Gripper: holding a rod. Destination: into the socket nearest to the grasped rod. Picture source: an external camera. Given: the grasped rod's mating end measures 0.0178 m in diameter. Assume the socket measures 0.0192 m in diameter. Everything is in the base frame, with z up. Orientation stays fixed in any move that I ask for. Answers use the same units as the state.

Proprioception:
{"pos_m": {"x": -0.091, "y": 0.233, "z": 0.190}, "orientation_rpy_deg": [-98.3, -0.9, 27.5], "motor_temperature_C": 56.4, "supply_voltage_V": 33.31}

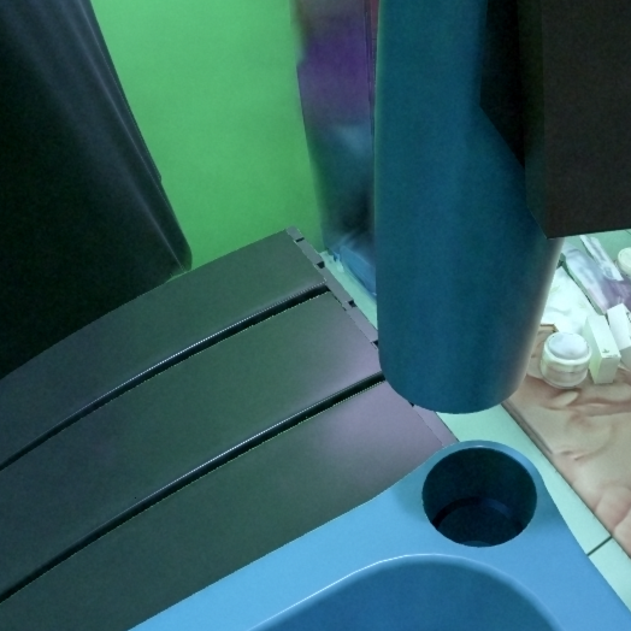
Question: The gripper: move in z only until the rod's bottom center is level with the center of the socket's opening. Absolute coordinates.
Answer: {"x": -0.091, "y": 0.233, "z": 0.157}
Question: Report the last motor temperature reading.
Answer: 56.4 C
